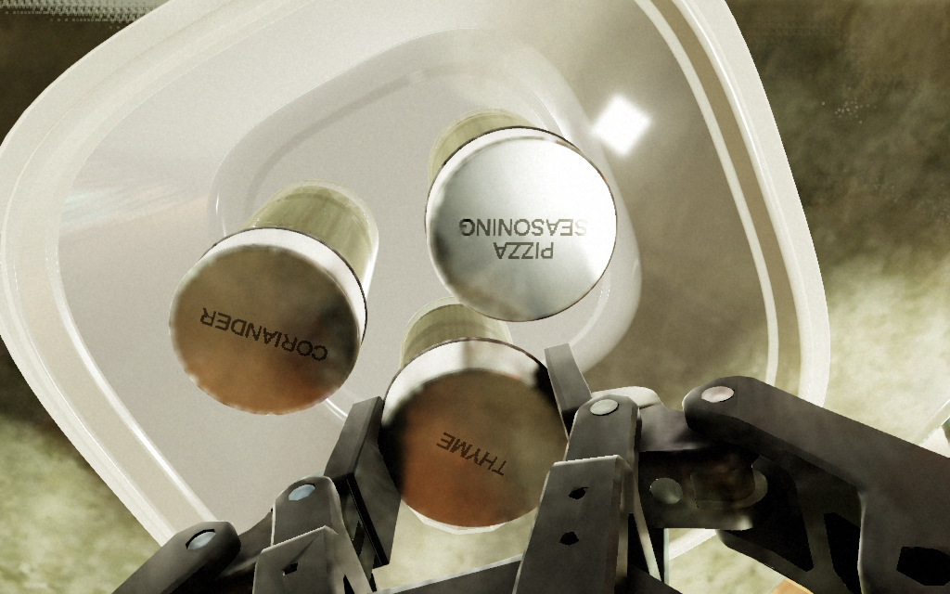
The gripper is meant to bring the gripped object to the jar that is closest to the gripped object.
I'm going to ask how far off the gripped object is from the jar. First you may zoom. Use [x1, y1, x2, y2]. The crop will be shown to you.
[260, 84, 770, 594]
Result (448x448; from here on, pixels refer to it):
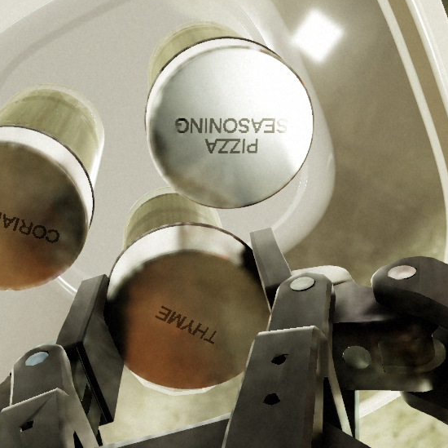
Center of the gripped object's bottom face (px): [187, 293]
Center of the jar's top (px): [184, 344]
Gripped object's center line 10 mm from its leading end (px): [187, 314]
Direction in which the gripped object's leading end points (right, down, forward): [-0.01, -0.39, 0.92]
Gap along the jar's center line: 5 mm
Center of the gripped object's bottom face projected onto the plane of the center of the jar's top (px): [186, 283]
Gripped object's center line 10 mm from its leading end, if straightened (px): [190, 313]
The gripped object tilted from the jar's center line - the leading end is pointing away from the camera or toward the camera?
Toward
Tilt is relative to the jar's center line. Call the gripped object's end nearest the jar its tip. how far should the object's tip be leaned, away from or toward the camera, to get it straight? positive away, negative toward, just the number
+2°
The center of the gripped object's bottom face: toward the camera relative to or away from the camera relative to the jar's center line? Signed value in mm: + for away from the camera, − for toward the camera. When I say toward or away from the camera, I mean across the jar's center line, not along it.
-21
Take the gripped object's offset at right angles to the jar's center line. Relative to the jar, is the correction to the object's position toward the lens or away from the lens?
Away from the lens
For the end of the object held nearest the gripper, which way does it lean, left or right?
left
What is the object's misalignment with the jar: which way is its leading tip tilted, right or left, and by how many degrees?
Right, 4 degrees
